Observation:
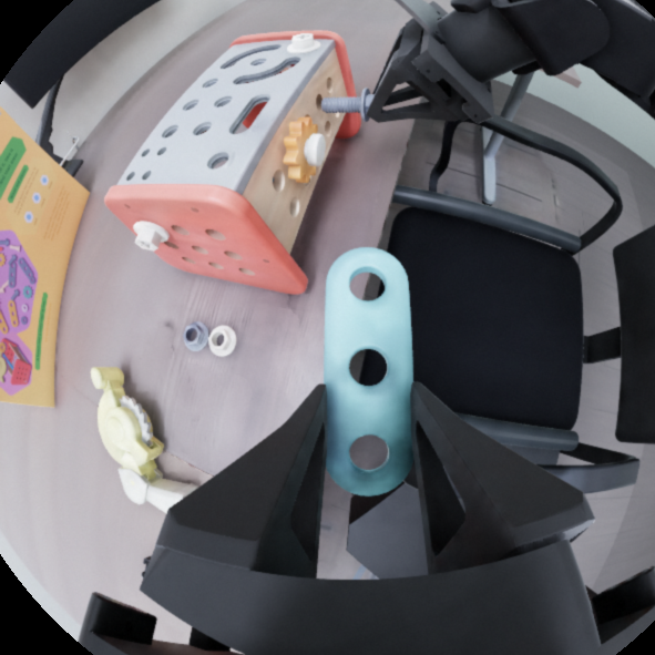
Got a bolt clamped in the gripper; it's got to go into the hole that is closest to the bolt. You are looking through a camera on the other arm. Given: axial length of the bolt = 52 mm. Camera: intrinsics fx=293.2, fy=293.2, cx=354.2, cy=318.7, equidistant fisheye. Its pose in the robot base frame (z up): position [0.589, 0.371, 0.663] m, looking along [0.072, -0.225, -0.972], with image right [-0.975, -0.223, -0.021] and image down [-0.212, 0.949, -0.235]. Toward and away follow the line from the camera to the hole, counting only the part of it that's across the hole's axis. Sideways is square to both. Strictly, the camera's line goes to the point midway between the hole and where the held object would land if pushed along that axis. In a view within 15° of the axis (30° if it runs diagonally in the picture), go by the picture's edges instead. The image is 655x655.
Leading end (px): [323, 104]
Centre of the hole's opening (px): [319, 102]
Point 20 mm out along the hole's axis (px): [339, 101]
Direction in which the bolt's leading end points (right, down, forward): [-0.97, -0.17, 0.18]
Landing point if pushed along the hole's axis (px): [318, 105]
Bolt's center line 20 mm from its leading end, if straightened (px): [344, 103]
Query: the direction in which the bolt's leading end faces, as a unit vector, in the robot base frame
[0.99, 0.01, -0.12]
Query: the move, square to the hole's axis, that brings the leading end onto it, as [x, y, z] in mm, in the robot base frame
[0.2, -3.2, 1.2]
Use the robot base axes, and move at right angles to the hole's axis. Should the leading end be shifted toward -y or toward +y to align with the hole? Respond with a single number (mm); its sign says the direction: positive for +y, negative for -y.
-3
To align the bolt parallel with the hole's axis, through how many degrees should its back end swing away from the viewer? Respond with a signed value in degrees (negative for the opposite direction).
-2
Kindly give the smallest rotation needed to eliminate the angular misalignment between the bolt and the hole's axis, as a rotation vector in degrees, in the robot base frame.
[0, 2, -1]
